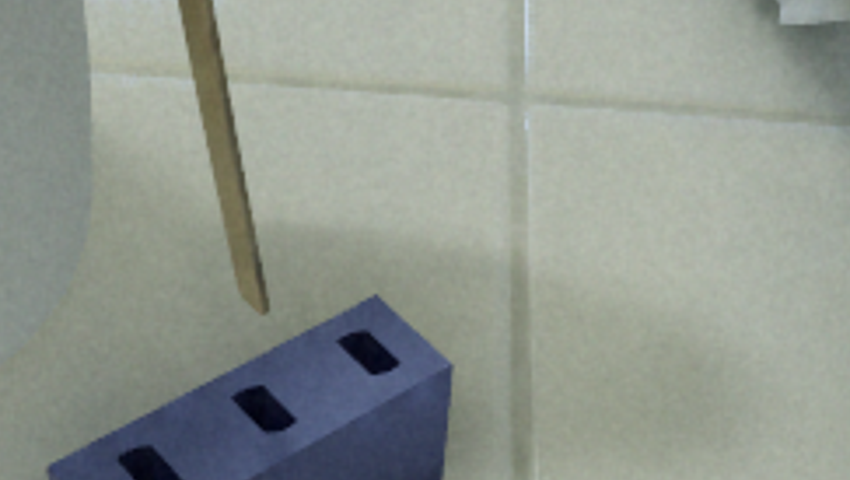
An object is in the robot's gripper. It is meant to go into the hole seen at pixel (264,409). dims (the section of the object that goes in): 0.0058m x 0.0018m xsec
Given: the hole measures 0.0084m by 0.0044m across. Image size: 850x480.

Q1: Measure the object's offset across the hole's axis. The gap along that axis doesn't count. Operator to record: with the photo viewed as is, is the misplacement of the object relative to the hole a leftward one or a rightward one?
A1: Leftward
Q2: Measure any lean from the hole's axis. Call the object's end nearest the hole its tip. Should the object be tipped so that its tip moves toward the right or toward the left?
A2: Its tip should move toward the left.
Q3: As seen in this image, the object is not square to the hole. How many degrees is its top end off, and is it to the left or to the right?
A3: 5 degrees, to the left
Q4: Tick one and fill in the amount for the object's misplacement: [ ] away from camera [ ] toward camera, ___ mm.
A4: Away from camera, 6 mm
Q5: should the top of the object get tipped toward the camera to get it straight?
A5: no
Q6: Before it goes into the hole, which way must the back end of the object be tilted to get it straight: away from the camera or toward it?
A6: The back end must be tilted 4° away from the camera.
